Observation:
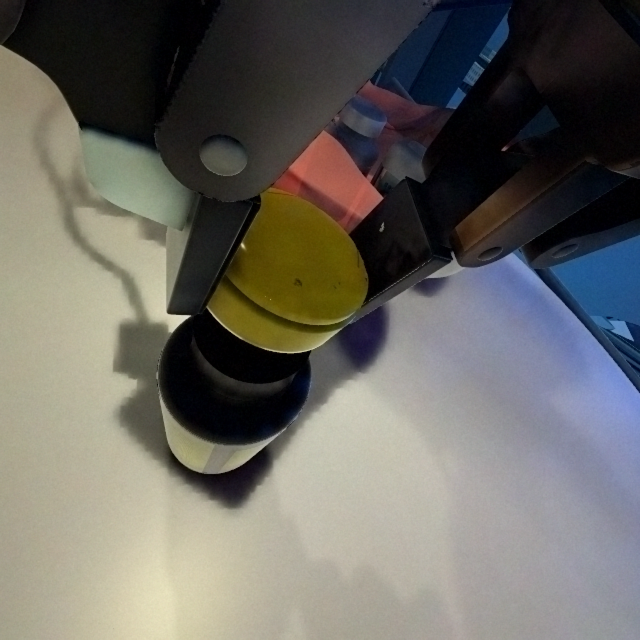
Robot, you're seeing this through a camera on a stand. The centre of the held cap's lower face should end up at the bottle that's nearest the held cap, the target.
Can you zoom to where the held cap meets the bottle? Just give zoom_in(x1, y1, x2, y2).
zoom_in(110, 210, 380, 480)
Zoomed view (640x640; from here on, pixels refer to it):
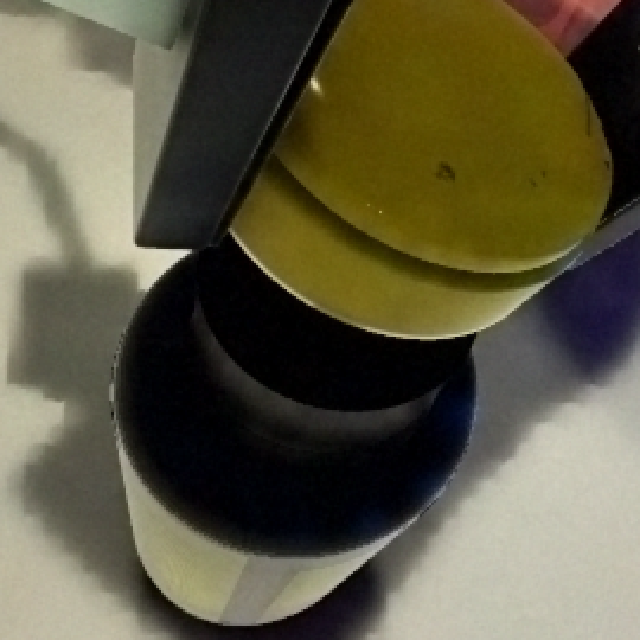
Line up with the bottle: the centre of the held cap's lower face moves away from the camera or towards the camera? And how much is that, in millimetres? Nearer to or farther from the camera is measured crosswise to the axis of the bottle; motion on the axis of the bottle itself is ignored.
Towards, 8.9 mm
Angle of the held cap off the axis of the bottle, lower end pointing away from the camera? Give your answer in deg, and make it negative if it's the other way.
-3
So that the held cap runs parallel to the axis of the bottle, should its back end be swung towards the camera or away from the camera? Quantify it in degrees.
Towards, 3°
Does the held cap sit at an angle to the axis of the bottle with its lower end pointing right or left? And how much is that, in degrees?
Left, 7°
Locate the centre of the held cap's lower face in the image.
[392, 175]
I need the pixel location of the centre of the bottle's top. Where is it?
[351, 276]
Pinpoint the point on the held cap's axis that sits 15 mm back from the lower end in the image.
[453, 81]
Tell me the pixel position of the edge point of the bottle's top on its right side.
[481, 327]
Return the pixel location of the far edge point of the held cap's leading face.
[433, 75]
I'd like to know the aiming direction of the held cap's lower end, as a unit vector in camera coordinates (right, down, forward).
[-0.49, 0.51, 0.70]
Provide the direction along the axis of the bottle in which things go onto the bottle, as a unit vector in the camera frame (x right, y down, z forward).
[-0.38, 0.52, 0.77]
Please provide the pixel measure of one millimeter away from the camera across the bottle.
7.5
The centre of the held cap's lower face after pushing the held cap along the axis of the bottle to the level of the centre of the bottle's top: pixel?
[375, 218]
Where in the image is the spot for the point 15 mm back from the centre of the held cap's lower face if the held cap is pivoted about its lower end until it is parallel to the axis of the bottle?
[434, 77]
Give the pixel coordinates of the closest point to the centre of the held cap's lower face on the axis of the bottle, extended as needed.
[368, 235]
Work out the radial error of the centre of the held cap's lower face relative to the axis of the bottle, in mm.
8.9 mm
